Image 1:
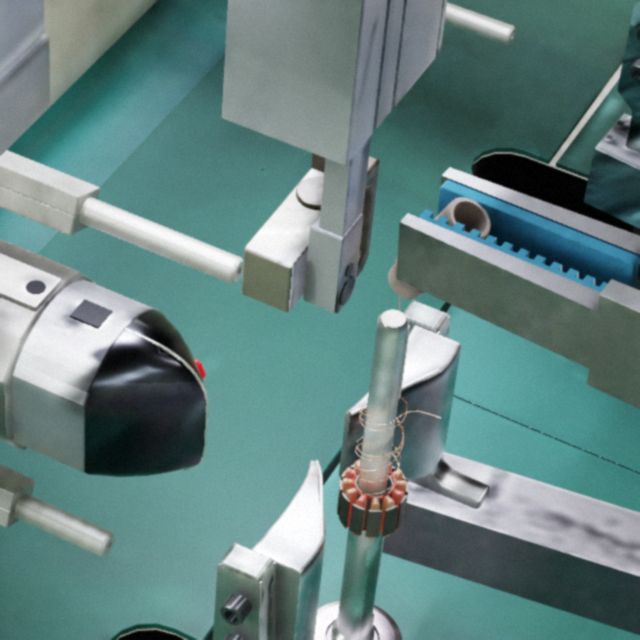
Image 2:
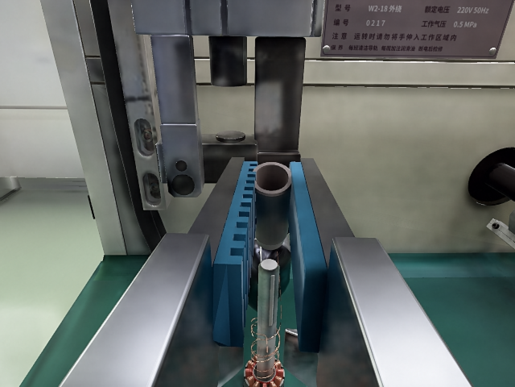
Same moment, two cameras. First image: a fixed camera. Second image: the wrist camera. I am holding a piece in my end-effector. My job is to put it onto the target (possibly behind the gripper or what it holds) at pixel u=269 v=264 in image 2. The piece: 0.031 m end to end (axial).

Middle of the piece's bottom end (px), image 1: (405, 282)
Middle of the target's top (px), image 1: (393, 318)
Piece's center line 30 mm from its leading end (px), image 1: (469, 218)
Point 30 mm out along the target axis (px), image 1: (405, 222)
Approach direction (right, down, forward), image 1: [-0.07, 0.72, 0.69]
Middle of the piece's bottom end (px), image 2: (270, 237)
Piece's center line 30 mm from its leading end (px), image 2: (271, 178)
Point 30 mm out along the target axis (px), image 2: (272, 186)
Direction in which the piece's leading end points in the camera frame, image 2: [0.02, 0.60, 0.80]
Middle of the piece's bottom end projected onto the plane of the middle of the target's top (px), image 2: (269, 267)
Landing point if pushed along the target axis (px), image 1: (400, 321)

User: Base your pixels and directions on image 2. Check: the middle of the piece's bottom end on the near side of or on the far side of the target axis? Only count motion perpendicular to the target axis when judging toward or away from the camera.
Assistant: Near side

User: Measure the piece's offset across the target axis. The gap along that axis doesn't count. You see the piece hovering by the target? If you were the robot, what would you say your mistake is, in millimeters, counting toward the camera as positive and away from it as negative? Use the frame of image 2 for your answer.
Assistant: +2 mm

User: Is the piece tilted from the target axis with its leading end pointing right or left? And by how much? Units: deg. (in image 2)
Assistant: Right, 0.5 degrees

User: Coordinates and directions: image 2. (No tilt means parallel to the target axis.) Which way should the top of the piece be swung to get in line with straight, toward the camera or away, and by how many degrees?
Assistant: Away from the camera, 26.9°

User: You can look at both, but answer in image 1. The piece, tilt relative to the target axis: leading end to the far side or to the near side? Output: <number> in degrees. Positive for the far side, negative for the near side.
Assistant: 12.8

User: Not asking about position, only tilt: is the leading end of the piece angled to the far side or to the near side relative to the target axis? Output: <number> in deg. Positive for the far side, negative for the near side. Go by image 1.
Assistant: 12.8
